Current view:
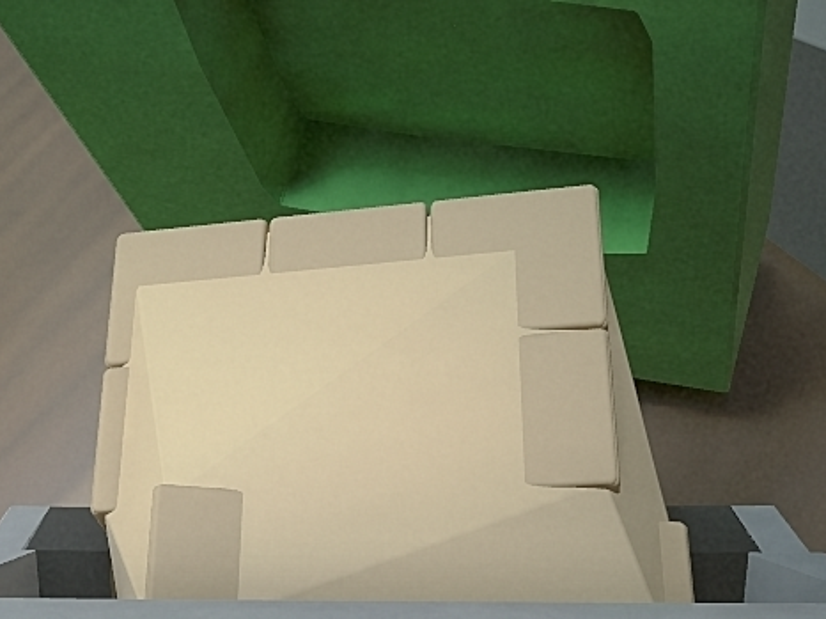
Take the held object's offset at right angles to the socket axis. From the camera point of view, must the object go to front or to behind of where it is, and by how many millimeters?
To front, 1 mm
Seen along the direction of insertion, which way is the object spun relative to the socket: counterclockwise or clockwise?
It's spun clockwise.
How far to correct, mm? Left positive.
2 mm
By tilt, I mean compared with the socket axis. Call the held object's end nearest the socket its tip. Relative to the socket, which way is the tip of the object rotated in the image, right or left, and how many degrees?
Left, 14 degrees
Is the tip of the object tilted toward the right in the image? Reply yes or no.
no
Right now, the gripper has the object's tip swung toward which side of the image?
Left
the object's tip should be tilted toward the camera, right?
yes
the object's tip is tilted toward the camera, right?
no
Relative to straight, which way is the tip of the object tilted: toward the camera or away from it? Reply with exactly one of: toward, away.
away
